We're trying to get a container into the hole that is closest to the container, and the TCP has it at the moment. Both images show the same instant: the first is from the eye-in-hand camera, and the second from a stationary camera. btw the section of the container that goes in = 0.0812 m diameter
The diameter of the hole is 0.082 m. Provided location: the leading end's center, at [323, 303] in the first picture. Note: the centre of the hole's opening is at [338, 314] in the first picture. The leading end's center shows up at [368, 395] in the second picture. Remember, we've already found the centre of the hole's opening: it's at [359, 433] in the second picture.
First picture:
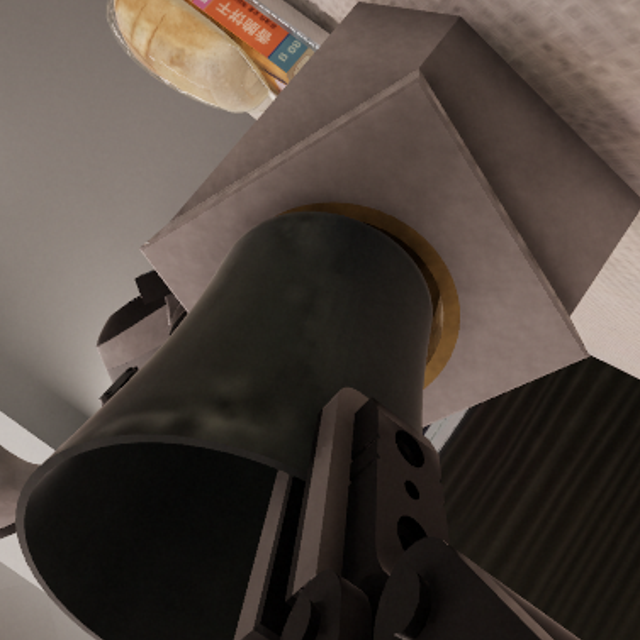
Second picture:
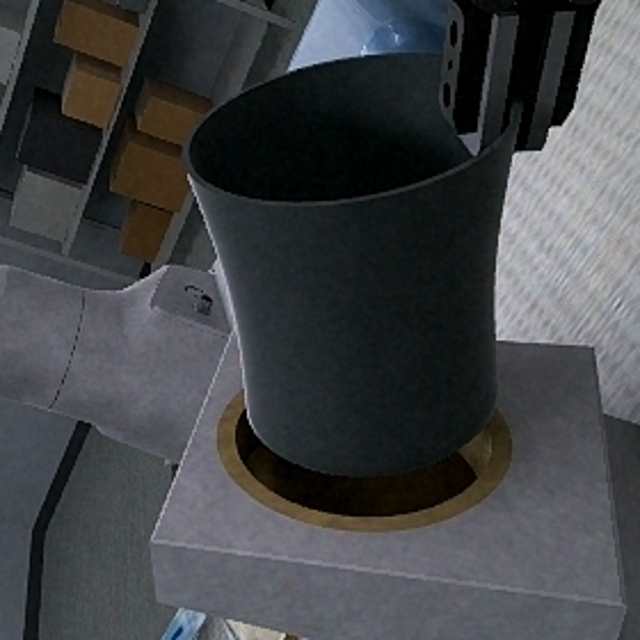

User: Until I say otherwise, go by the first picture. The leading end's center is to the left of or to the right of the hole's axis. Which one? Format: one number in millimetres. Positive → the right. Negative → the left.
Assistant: -6.7
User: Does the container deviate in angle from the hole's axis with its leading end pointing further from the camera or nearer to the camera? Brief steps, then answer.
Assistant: If it were straight, the container would be seen about 33° from end-on
It's seen about 41° from end-on
Its tail end leans 41 - 33 = 8° further from the camera, so its leading end points nearer to the camera
Final answer: Nearer
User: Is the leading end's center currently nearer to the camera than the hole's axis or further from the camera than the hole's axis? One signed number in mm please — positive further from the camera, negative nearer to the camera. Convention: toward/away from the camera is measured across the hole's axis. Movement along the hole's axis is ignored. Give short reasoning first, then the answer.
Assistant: The first picture: leading end at [323, 303], hole at [338, 314]
The second picture: leading end at [368, 395], hole at [359, 433]
Let g be the gap along the axis, d the offset away from the first picture's camera, and s the offset to the right in the first picture
s ≈ -6.7 mm
In the first picture it looks -2.5 mm out along the axis: 0.56 g + 0.83 d + 0.02 s = -2.5
In the second picture it looks 12.7 mm out along the axis: 0.79 g - 0.38 d - 0.48 s = 12.7
Solving: g = 8.0 mm, d = -8.3 mm
Final answer: -8.3
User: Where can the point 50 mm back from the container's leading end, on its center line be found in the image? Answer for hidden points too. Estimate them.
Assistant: [287, 414]
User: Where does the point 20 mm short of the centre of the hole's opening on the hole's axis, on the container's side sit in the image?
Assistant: [330, 345]
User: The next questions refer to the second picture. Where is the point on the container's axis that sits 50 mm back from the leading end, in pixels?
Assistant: [357, 268]
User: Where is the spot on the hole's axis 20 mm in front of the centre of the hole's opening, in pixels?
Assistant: [362, 383]
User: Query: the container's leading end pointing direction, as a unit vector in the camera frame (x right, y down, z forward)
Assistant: [0.23, 0.74, 0.63]
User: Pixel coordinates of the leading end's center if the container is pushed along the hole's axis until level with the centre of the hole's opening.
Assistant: [367, 414]
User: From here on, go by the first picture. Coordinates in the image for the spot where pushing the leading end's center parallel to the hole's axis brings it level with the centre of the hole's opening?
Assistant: [327, 291]
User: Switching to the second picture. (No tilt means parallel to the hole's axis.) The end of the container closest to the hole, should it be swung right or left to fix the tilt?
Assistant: It should be swung left.
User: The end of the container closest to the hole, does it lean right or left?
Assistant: It leans right.
